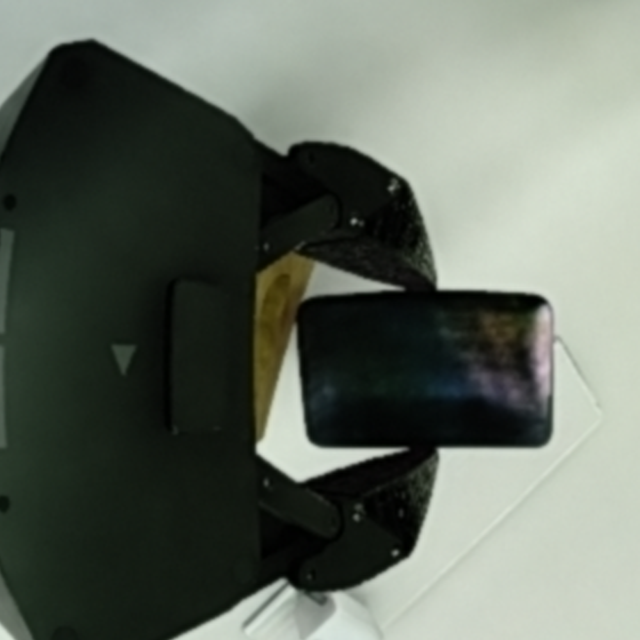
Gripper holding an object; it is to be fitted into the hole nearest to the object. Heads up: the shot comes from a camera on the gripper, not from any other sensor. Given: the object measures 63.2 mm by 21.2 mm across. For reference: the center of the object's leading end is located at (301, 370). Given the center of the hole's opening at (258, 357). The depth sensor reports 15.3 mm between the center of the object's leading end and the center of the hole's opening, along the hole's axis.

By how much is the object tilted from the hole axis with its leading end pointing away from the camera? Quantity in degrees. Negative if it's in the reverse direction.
12
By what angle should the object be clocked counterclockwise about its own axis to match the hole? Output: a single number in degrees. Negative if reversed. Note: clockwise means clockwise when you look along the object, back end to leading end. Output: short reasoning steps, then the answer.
Across its leading end, its midline runs from (298, 304) to (307, 433)
Matched to the hole, that would run from (299, 304) to (306, 434)
So it's rolled about 2° counterclockwise
=> -2
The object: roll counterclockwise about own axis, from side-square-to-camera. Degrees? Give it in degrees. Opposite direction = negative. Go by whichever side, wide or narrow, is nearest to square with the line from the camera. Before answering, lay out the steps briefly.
Across its leading end, its midline runs from (298, 304) to (307, 433)
Square to the camera, that would run from (303, 305) to (303, 435)
So it's rolled about 10° counterclockwise
=> 10
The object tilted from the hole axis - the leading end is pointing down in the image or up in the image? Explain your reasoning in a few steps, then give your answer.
Leading end at (301, 370)
50 mm back along its center line: (416, 370)
If it were straight, that would be at (411, 412)
The difference has a component of 39.9 px up in the image
At about 2.47 px/mm, that's 39.9 / 2.47 = 16.2 mm
Its back end leans asin(16.2 / 50) = 19° that way, so its leading end points down in the image
=> Down
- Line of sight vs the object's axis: 66°
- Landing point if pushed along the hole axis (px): (270, 357)
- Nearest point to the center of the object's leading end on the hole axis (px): (292, 370)
